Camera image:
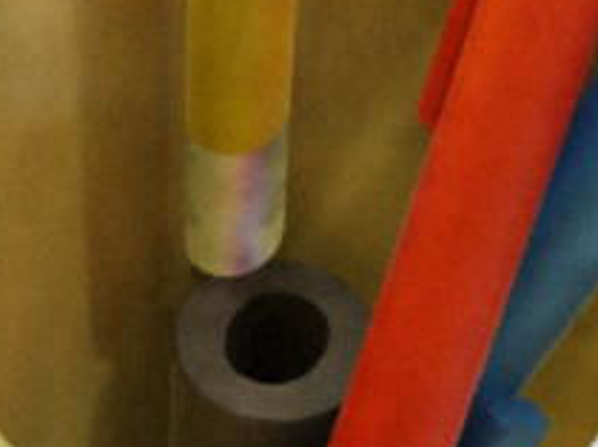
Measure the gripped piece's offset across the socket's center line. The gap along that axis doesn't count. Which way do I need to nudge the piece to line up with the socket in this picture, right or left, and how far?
Right, 4.0 mm
